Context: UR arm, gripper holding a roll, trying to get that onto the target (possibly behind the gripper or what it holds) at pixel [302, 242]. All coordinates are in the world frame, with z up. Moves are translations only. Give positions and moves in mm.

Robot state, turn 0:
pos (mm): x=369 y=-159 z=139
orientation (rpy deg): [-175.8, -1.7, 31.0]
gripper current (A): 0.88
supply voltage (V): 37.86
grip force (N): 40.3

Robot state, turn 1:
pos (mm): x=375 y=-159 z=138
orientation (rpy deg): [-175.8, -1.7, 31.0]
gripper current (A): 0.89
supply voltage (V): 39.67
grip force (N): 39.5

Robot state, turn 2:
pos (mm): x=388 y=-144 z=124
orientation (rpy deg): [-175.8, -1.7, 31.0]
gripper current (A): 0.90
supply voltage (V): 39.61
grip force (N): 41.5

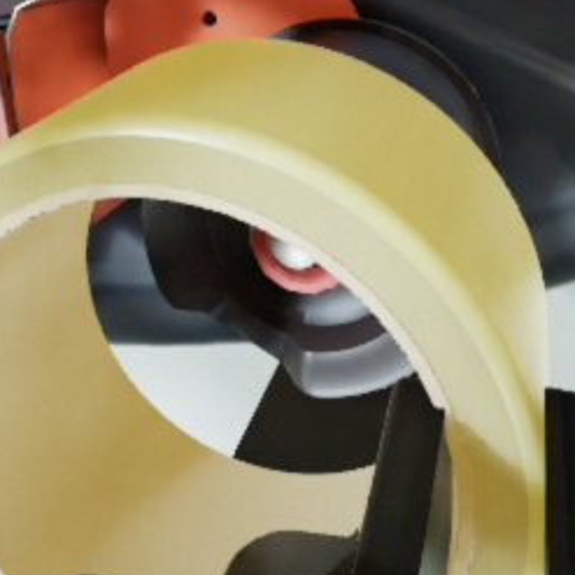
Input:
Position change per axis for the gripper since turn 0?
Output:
x=19 y=15 z=-15
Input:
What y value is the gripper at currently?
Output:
-144 mm
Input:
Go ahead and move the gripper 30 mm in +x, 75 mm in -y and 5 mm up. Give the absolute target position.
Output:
x=418 y=-219 z=129
